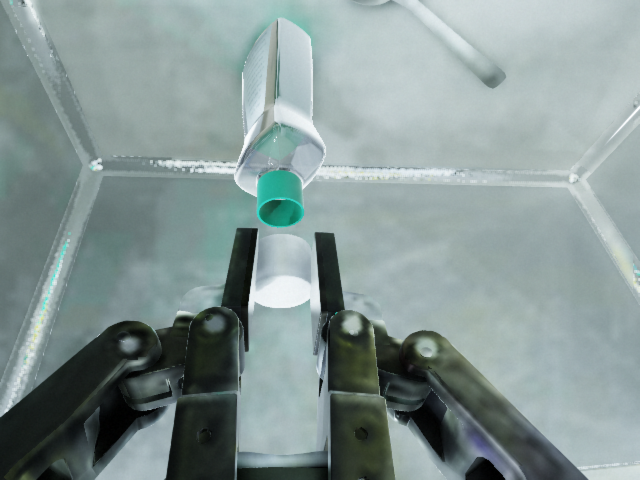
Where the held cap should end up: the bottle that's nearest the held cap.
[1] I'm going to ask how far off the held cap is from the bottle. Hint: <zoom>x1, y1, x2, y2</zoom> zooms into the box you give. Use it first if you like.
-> <zoom>210, 190, 360, 340</zoom>
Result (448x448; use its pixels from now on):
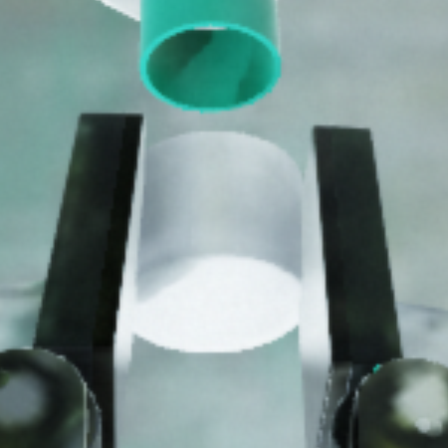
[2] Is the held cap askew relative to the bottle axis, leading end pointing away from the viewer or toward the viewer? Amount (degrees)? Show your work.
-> Leading end at (212, 187)
10 mm back along its center line: (214, 252)
If it were straight, that would be at (215, 254)
The difference has a component of 2.1 px toward the viewer
At about 4.07 px/mm, that's 2.1 / 4.07 = 0.5 mm
Its tail end leans asin(0.5 / 10) = 3° that way, so its leading end points away from the viewer
Answer: Away, 3 degrees
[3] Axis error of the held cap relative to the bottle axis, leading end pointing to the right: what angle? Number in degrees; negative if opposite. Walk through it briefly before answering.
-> Leading end at (212, 187)
10 mm back along its center line: (214, 252)
If it were straight, that would be at (215, 254)
The difference has a component of 0.7 px to the left
At about 8.08 px/mm, that's 0.7 / 8.08 = 0.1 mm
Its tail end leans asin(0.1 / 10) = 1° that way, so its leading end points to the right
Answer: 1
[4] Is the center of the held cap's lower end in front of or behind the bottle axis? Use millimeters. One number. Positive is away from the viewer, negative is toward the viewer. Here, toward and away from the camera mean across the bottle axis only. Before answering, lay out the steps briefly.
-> Leading end at (212, 187), bottle at (211, 69)
Gap along the axis ≈ 22.0 mm
Pushed straight on, it lands at (208, 56)
Its miss has a component of 13.0 px toward the viewer
Scale that way ≈ 4.52 px/mm
Offset = 13.0 / 4.52 = 2.9 mm
Answer: -2.9
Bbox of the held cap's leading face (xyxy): [121, 130, 302, 238]
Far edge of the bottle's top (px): (212, 112)
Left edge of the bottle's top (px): (138, 71)
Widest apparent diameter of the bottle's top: 141 px
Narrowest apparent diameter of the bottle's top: 89 px
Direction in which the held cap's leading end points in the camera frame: [-0.08, -0.78, 0.62]
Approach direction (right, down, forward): [-0.09, -0.81, 0.57]
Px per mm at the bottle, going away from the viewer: 4.5
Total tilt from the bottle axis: 3 degrees
